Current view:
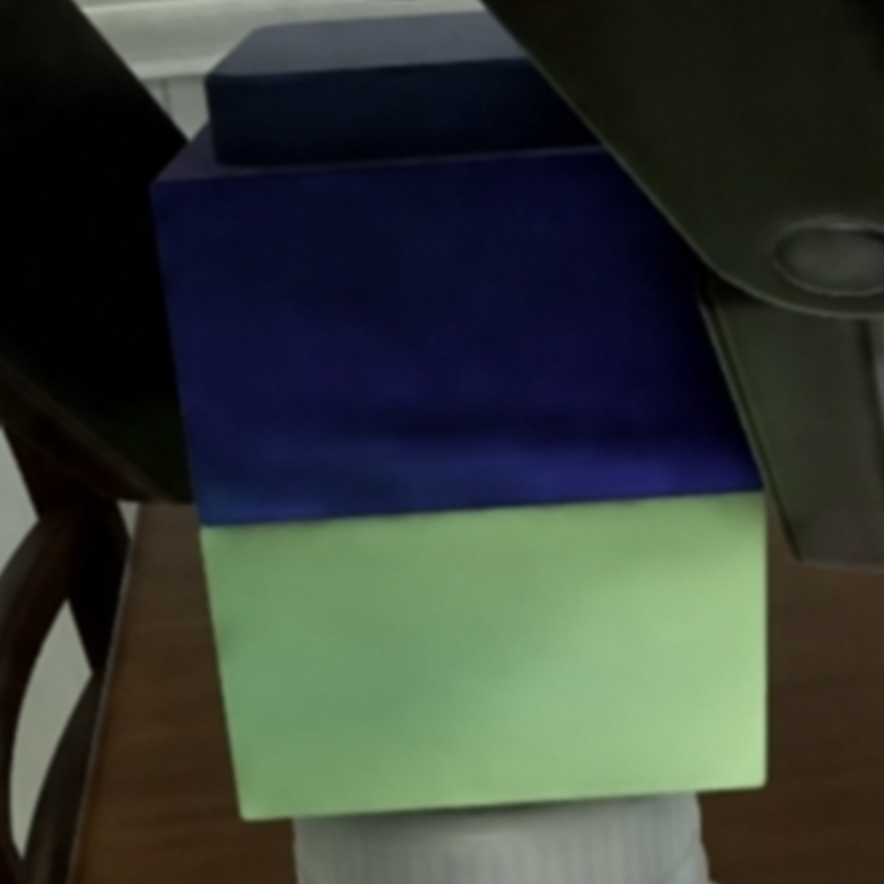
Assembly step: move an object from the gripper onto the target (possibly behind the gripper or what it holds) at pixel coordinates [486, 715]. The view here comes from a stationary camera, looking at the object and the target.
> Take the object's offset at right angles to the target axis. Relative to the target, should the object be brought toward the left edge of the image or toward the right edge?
It should be brought toward the left edge.
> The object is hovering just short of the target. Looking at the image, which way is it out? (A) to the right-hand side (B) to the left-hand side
A
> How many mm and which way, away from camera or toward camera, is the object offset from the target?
2.1 mm away from the camera.
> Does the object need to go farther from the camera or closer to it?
Closer to the camera, by 2.1 mm.
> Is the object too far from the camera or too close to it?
Too far from the camera, by 2.1 mm.
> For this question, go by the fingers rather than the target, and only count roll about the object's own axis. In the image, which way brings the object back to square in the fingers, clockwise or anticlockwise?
clockwise
